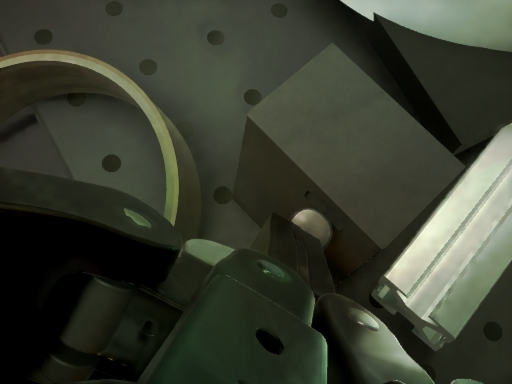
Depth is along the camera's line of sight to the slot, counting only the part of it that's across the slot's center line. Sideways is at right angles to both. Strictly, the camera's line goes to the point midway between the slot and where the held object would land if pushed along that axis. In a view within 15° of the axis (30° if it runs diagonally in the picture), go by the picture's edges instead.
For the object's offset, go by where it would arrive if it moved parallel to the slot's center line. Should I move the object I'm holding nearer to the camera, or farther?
I should move it farther.

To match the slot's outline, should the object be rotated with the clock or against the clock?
against

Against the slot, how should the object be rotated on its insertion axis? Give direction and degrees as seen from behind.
Anticlockwise 7.9°

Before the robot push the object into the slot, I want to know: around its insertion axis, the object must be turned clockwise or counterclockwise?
Counterclockwise

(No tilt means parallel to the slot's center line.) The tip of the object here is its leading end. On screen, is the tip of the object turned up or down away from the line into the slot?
up
